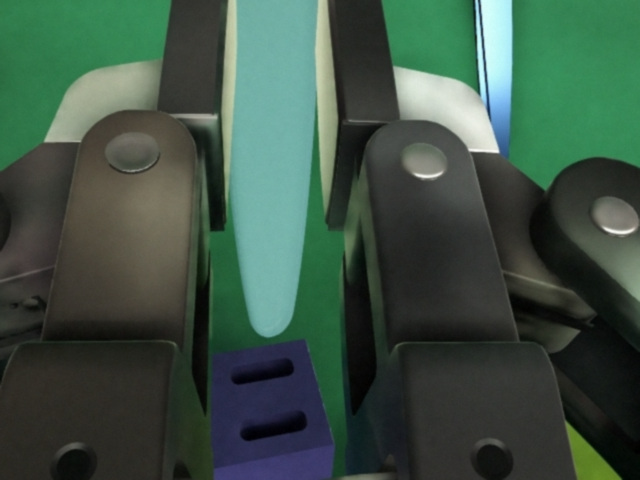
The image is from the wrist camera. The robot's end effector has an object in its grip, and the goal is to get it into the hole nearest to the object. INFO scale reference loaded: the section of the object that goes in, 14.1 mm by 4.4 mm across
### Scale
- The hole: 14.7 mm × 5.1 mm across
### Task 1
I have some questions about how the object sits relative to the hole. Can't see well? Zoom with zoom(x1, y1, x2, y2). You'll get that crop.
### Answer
zoom(200, 140, 480, 420)
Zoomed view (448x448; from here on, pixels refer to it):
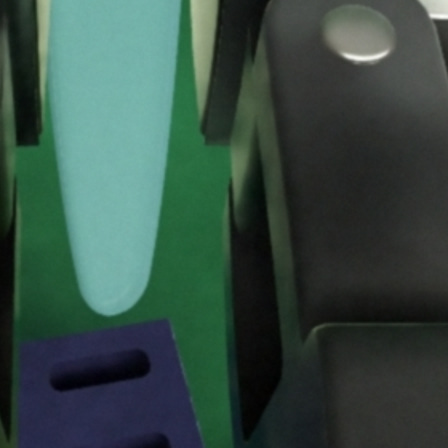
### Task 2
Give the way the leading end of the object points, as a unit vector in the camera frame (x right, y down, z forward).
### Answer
[-0.04, 0.84, 0.55]
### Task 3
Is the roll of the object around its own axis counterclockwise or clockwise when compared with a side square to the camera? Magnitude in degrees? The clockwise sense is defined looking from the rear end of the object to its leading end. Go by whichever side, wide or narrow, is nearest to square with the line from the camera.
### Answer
Counterclockwise, 24°
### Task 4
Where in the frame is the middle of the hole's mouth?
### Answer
(99, 369)
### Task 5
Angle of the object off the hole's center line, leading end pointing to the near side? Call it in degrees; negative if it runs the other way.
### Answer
11
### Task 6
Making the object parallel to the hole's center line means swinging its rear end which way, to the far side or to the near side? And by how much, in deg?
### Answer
Near side, 11°
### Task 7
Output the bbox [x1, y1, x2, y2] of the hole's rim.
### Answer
[48, 349, 150, 390]
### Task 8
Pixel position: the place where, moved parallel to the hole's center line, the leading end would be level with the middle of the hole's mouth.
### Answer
(115, 368)
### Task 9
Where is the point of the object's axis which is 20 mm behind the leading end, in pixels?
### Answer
(113, 190)
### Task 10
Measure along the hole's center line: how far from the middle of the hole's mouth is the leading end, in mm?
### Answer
13.5 mm
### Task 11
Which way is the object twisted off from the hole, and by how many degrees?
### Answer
Counterclockwise, 14°
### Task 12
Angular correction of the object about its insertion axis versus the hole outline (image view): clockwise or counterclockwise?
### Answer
clockwise
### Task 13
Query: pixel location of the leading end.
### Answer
(114, 311)
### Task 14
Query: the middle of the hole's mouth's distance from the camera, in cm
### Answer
15.1 cm
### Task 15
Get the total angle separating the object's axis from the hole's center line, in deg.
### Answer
11°
